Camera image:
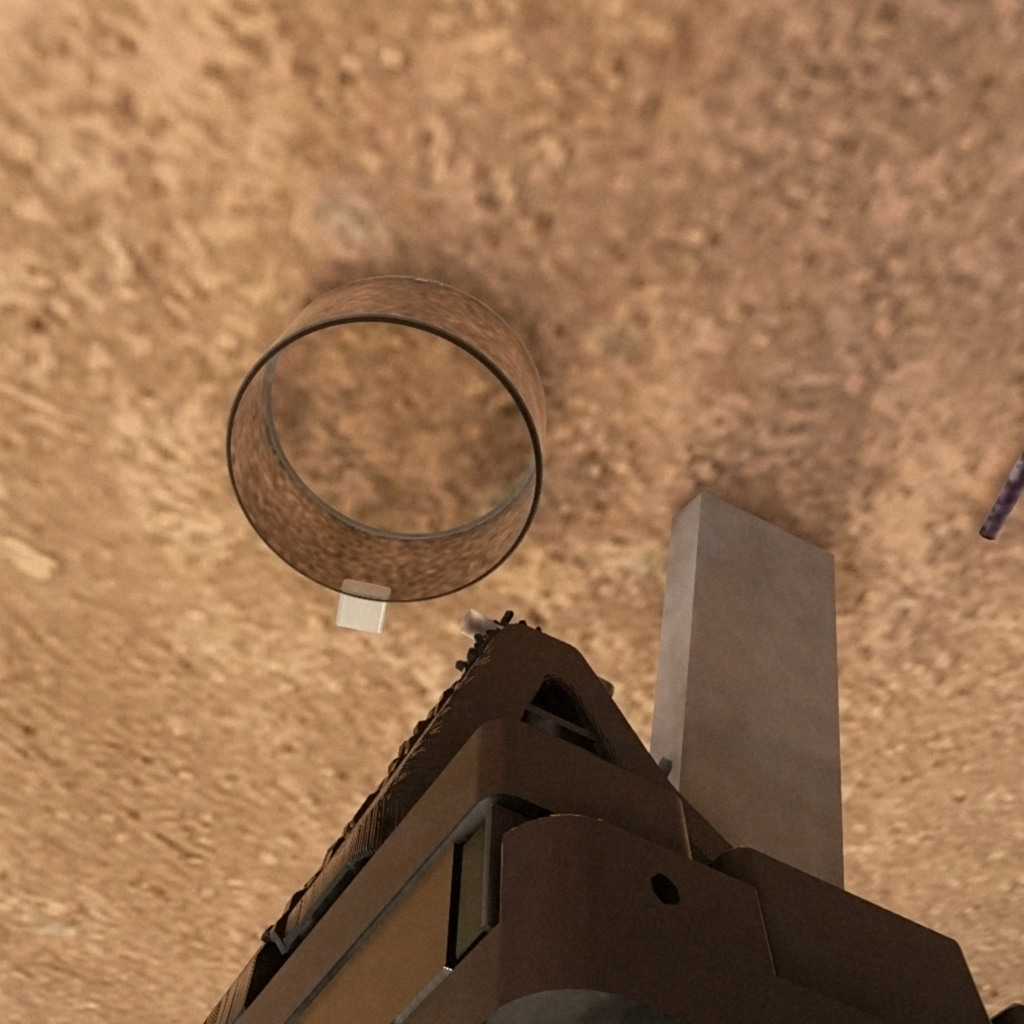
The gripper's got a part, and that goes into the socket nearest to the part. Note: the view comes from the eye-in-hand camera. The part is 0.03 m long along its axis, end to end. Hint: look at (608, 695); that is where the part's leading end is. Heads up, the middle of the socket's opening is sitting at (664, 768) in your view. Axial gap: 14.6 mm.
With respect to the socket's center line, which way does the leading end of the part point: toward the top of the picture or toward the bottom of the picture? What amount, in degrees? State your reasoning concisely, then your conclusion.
Leading end at (608, 695)
20 mm back along its center line: (513, 645)
If it were straight, that would be at (509, 654)
The difference has a component of 9.9 px toward the top of the picture
At about 5.8 px/mm, that's 9.9 / 5.8 = 1.7 mm
Its tail end leans asin(1.7 / 20) = 5° that way, so its leading end points toward the bottom of the picture
Answer: down, 5°
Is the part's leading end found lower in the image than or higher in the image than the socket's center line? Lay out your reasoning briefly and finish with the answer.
Leading end at (608, 695), socket at (664, 768)
Gap along the axis ≈ 14.6 mm
Pushed straight in, it lands at (676, 723)
Its miss has a component of 46.1 px toward the top of the picture
Scale that way ≈ 5.59 px/mm
Offset = 46.1 / 5.59 = 8.2 mm
Answer: higher
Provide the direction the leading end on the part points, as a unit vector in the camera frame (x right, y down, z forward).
[0.85, 0.48, 0.23]
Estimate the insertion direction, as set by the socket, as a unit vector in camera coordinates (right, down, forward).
[0.88, 0.40, 0.26]
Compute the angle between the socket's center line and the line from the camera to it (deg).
62°
